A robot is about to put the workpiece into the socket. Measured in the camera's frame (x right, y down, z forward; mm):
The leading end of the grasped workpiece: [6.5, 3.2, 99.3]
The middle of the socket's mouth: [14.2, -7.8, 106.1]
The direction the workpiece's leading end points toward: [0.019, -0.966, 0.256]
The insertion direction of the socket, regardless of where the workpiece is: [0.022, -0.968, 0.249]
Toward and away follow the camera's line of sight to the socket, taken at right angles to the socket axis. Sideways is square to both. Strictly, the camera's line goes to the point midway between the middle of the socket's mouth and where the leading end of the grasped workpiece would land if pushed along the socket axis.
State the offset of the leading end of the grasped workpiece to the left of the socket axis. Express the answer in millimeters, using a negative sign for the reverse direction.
7.0

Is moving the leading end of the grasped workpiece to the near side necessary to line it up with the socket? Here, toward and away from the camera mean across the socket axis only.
No

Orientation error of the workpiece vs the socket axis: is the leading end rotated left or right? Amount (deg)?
0°
